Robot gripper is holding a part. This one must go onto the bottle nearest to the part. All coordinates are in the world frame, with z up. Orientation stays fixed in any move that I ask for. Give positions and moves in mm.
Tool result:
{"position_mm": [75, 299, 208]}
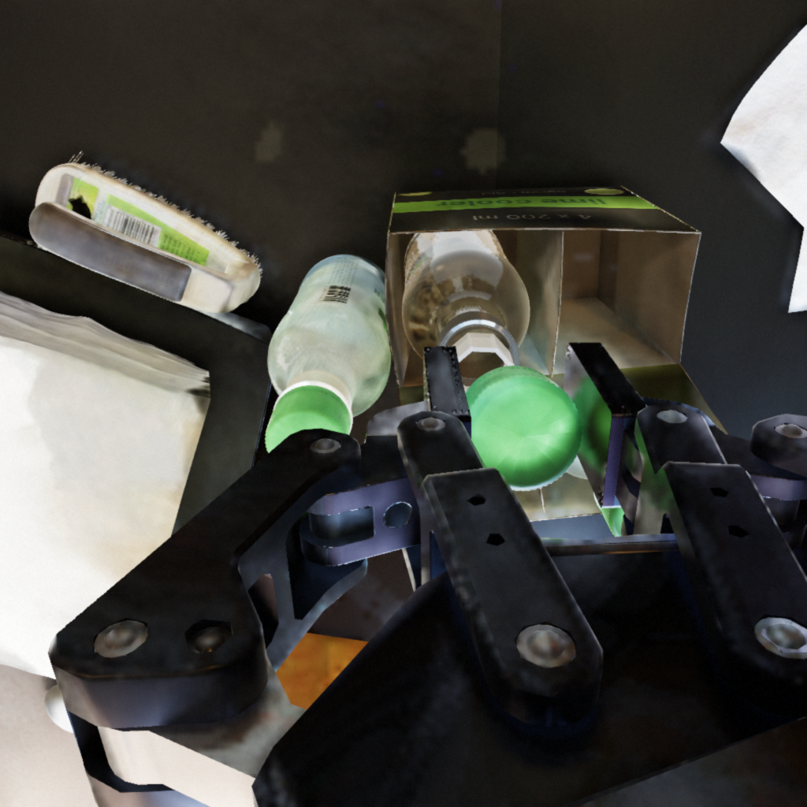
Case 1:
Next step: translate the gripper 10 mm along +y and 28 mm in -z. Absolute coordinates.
[75, 309, 180]
